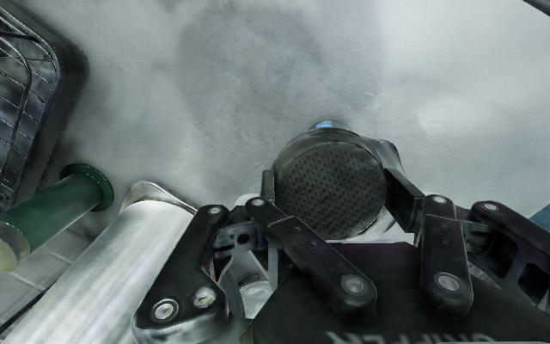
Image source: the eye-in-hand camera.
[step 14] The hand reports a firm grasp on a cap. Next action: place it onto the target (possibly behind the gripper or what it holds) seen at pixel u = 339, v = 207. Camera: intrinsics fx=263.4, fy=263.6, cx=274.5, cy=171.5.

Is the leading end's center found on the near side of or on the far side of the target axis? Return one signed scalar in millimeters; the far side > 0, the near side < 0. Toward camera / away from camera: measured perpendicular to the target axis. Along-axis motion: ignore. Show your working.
Leading end at (324,182), target at (339,207)
Gap along the axis ≈ 13.7 mm
Pushed straight on, it lands at (323,173)
Its miss has a component of 35.5 px to the near side
Scale that way ≈ 1.21 px/mm
Offset = 35.5 / 1.21 = 29.3 mm
So: -29.3

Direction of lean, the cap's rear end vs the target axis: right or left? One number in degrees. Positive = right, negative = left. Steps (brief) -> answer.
Leading end at (324,182)
10 mm back along its center line: (327,189)
If it were straight, that would be at (325,190)
The difference has a component of 2.4 px right
At about 1.64 px/mm, that's 2.4 / 1.64 = 1.5 mm
Its rear end leans asin(1.5 / 10) = 9° that way, so its leading end points left
So: 9
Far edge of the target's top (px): (343,241)
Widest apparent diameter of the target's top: 87 px
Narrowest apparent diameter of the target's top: 71 px
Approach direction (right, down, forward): [0.12, -0.43, 0.89]
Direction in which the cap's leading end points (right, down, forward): [-0.02, -0.40, 0.92]
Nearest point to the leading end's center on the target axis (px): (341,218)
